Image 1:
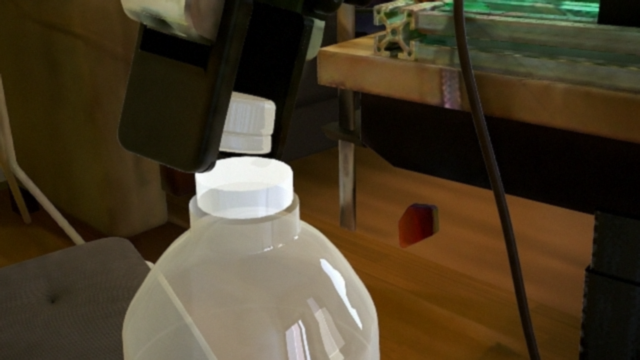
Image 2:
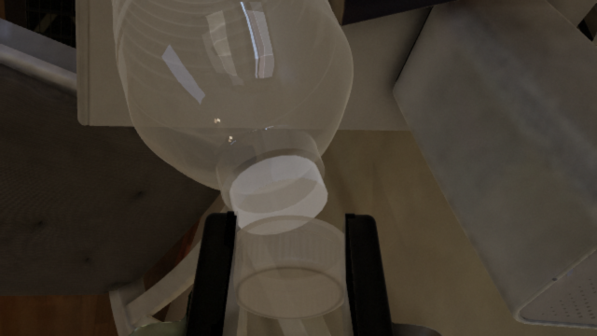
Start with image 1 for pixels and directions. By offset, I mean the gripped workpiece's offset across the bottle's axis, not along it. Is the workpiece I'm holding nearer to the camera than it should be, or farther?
It's farther than it should be.
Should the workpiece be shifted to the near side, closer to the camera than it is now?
Yes
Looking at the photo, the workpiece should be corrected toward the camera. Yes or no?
Yes
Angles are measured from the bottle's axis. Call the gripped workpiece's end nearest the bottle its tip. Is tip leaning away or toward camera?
toward
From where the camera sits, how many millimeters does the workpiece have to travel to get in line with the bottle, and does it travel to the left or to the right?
7.3 mm, to the right
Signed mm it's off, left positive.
7.3 mm
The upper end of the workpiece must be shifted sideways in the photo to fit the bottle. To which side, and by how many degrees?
Left, 12°
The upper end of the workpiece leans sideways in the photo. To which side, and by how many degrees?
Right, 12°
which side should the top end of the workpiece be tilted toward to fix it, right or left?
left
